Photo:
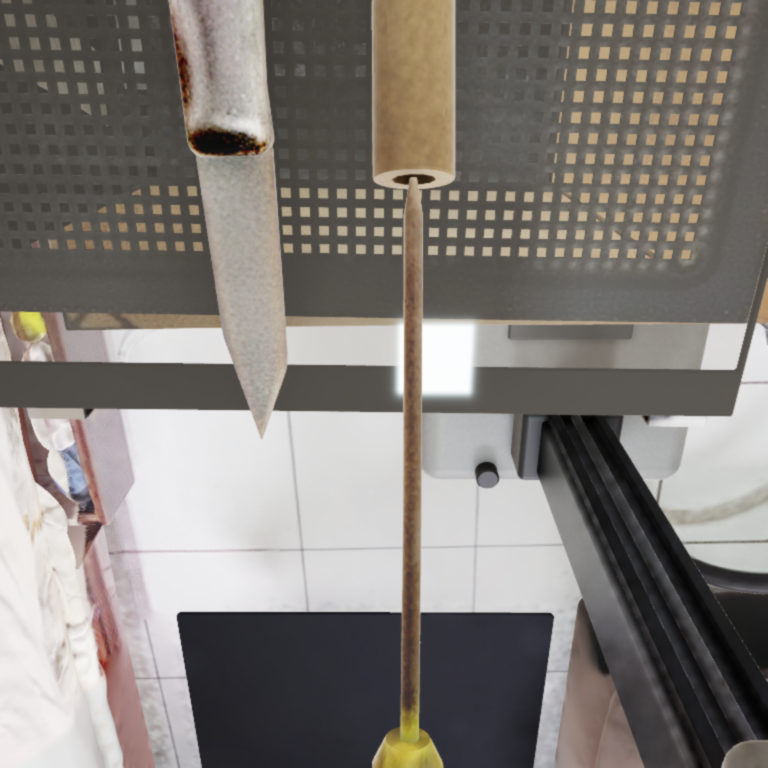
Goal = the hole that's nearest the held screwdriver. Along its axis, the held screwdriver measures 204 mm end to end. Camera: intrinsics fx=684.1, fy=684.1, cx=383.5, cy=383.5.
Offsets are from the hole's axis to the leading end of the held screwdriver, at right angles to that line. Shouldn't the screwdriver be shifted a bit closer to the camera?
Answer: No
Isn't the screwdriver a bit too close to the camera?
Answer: Yes
